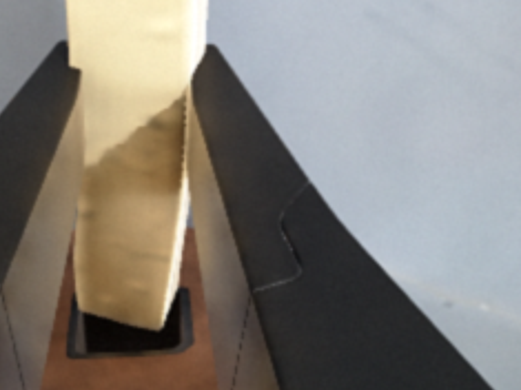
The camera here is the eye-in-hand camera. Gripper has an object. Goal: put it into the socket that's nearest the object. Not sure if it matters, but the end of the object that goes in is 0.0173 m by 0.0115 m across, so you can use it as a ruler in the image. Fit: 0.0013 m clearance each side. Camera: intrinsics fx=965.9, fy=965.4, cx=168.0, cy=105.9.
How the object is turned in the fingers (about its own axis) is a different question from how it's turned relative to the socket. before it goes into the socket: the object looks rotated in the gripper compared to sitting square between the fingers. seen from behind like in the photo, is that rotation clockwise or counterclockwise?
clockwise

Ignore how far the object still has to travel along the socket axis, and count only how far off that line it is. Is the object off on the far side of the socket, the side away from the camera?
Yes

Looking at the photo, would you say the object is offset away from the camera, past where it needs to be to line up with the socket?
Yes

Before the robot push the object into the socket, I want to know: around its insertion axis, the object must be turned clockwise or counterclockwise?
Counterclockwise

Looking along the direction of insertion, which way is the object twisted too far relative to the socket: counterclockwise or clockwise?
clockwise

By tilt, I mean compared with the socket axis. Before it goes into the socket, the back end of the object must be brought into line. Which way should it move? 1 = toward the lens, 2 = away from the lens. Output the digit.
2

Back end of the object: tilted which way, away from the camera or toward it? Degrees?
Toward the camera, 9°

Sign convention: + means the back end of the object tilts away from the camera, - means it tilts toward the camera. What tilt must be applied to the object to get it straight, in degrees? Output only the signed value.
+9
